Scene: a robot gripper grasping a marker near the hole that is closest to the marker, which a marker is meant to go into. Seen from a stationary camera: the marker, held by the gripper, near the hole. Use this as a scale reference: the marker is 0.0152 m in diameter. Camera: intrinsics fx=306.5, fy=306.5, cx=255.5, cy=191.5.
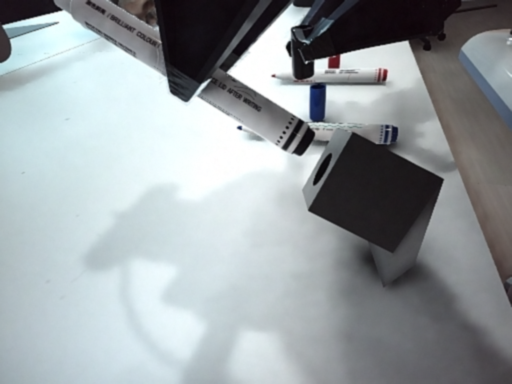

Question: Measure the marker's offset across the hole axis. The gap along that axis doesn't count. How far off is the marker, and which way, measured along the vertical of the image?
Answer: 7 mm toward the top
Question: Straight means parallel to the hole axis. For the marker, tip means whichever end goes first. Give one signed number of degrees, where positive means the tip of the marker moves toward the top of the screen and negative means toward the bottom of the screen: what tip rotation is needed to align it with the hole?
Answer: 5
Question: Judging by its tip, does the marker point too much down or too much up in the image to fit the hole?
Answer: down
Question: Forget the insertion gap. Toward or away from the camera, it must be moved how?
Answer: Away from the camera
